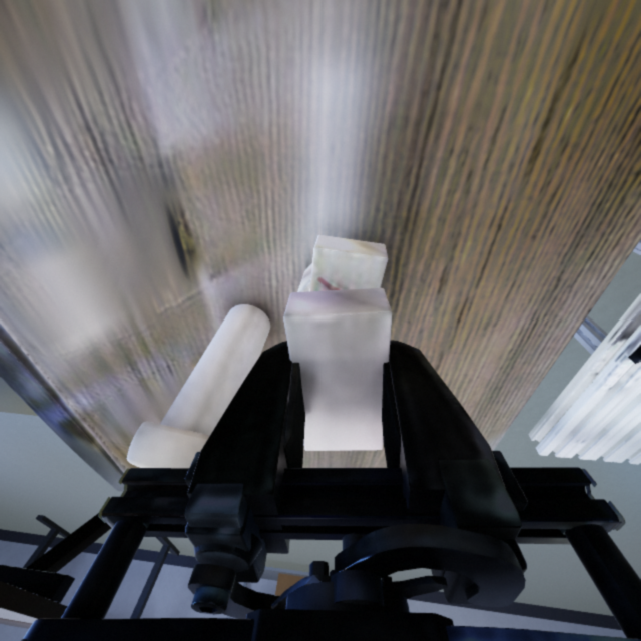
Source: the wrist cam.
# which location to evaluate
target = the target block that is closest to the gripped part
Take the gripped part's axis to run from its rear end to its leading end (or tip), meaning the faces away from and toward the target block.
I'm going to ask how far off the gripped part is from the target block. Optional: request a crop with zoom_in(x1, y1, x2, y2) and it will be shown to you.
zoom_in(240, 200, 520, 480)
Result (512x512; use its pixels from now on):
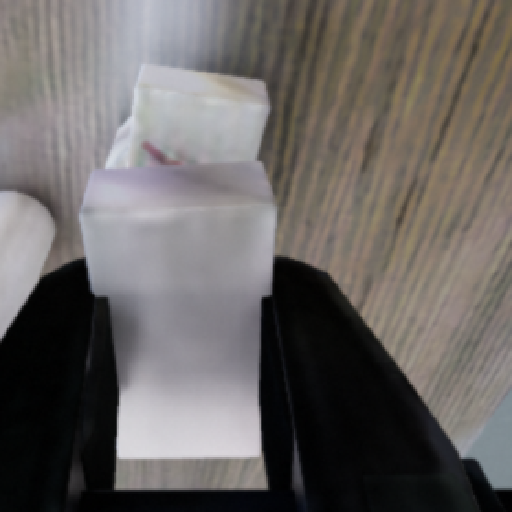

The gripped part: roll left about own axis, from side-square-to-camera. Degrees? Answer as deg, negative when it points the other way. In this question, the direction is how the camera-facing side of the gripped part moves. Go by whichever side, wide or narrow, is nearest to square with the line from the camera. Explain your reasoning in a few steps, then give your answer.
Across its leading end, its midline runs from (109, 300) to (255, 295)
Square to the camera, that would run from (109, 299) to (255, 296)
So it's rolled about 1° left
=> 1

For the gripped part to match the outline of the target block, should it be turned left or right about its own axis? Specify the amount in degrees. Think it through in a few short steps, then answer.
Across its leading end, its midline runs from (109, 300) to (255, 295)
Matched to the target block, that would run from (109, 289) to (254, 306)
So it's rolled about 11° left
=> 11° right

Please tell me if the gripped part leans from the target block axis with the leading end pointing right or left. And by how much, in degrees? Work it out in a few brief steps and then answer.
Leading end at (182, 298)
10 mm back along its center line: (183, 333)
If it were straight, that would be at (179, 337)
The difference has a component of 3.6 px right
At about 5.5 px/mm, that's 3.6 / 5.5 = 0.7 mm
Its rear end leans asin(0.7 / 10) = 4° that way, so its leading end points left
=> 4° left

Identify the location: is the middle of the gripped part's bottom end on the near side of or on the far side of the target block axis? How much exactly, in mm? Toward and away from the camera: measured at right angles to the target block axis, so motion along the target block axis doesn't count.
0.6 mm to the far side

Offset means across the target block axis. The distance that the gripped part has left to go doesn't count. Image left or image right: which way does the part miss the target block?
Image right

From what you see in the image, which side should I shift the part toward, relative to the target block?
The left

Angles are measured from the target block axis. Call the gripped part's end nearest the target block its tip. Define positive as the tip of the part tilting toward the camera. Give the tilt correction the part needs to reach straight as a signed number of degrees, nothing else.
5
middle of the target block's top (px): (182, 210)
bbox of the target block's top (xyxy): [114, 86, 274, 304]
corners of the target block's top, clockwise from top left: (135, 86), (274, 107), (219, 304), (114, 288)
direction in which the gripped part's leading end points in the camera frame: [0.04, -0.52, 0.85]
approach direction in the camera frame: [0.10, -0.59, 0.80]
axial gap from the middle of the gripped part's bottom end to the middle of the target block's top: 29.0 mm
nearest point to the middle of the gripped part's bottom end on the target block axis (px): (175, 295)
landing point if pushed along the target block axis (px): (188, 213)
